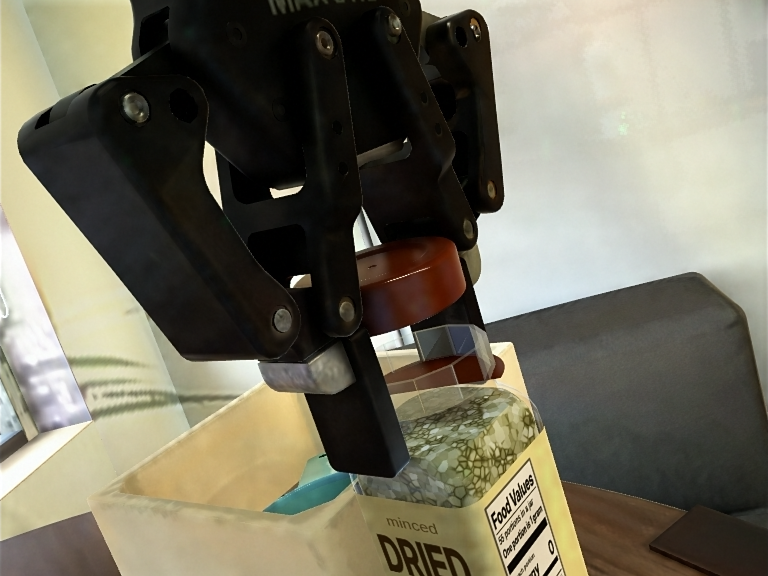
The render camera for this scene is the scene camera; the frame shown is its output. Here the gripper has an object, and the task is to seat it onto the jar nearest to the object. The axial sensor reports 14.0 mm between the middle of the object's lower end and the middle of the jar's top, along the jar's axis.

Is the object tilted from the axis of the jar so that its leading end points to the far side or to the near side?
far side
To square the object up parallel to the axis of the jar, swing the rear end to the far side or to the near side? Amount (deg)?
3 degrees to the far side
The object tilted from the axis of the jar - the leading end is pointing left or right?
left
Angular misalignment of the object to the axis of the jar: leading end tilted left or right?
left
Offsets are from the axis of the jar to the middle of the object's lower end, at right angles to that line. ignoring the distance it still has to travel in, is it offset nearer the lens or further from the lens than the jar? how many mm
further from the lens, 3 mm
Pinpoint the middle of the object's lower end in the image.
(384,306)
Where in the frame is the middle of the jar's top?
(414,353)
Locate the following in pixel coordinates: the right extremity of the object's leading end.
(465,281)
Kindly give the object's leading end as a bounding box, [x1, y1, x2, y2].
[303, 275, 466, 343]
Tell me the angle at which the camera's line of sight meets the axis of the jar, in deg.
72
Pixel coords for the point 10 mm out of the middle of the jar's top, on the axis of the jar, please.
(402,318)
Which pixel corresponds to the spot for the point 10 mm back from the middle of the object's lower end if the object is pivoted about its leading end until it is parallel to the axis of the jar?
(372,271)
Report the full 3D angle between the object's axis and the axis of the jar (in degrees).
3
